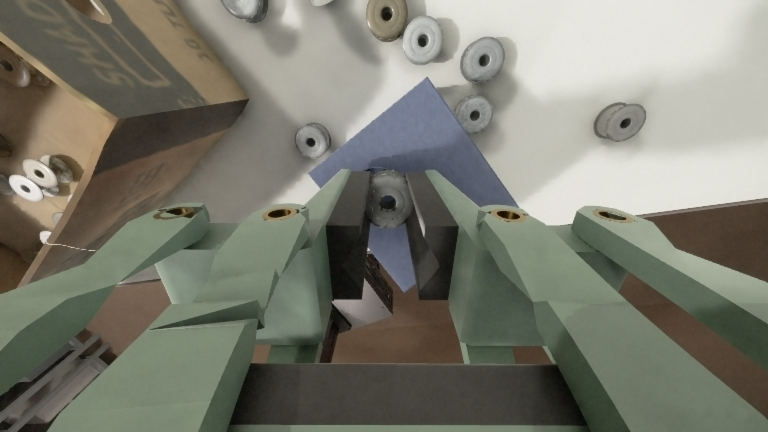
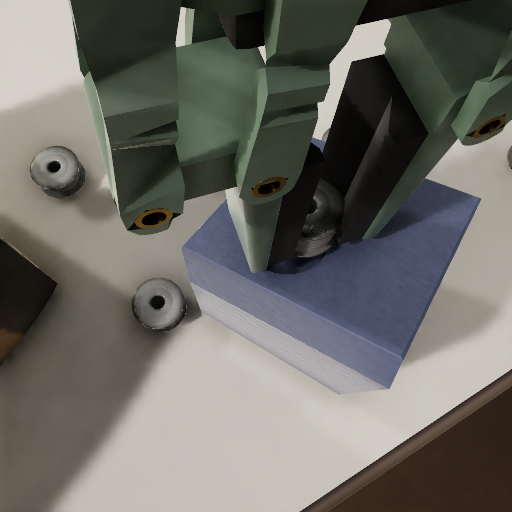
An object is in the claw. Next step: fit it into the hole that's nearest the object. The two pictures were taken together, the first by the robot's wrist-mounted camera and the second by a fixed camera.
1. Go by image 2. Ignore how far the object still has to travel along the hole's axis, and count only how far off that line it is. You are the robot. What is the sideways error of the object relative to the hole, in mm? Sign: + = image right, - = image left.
+4 mm
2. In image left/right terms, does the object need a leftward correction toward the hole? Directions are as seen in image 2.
Yes
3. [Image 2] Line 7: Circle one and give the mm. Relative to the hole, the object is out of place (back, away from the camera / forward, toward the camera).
Back, away from the camera, 2 mm
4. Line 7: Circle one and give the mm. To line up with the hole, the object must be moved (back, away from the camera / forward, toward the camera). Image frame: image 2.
Forward, toward the camera, 2 mm
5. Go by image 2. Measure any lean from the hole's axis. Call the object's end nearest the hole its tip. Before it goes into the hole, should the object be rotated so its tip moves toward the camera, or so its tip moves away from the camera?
It should be rotated so its tip moves toward the camera.
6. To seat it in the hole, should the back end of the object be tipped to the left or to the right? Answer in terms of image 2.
left
